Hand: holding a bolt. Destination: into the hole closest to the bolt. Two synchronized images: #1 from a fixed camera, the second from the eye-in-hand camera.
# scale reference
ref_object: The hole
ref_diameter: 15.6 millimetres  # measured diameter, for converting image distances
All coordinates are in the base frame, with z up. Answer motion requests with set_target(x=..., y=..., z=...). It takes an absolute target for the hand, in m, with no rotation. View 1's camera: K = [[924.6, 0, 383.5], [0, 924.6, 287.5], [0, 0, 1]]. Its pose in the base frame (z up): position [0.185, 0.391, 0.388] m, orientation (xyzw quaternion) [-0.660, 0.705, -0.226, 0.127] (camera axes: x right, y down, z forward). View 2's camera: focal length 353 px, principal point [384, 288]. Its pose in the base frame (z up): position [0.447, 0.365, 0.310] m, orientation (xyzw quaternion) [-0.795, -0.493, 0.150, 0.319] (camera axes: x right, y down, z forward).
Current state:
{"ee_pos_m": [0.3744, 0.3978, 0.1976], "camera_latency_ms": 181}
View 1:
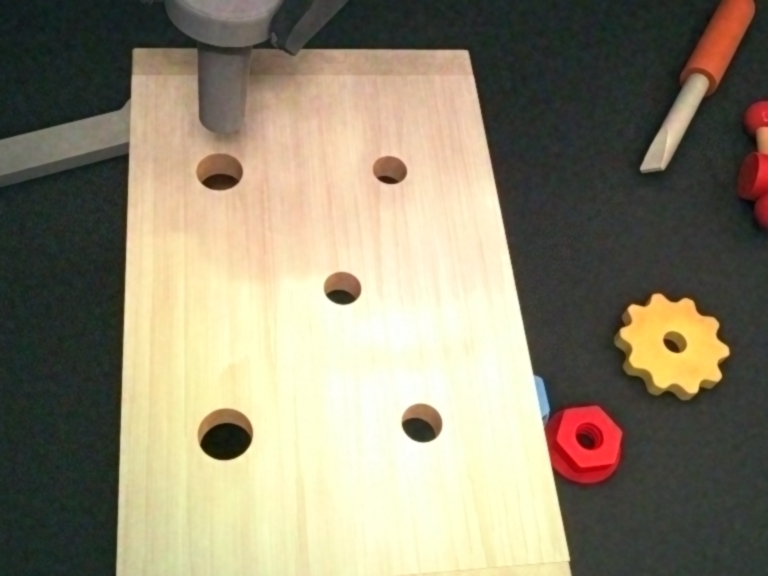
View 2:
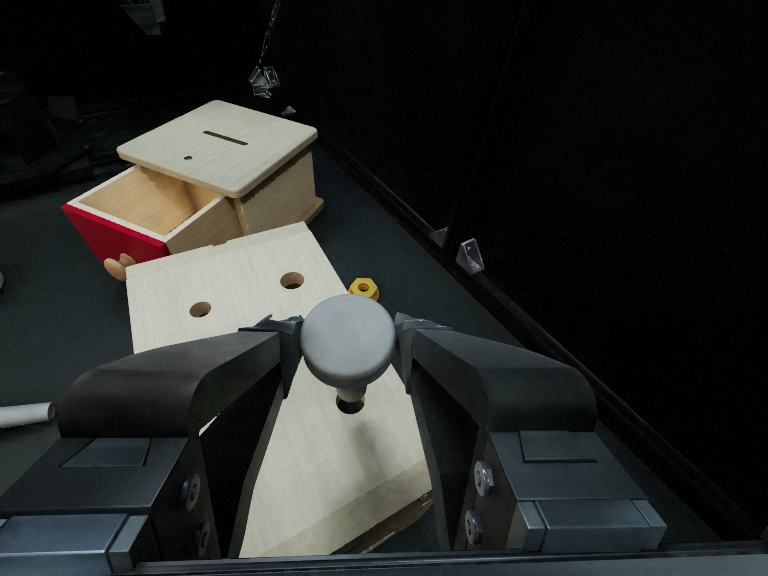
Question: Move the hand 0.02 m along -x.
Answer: set_target(x=0.3544, y=0.3978, z=0.1976)
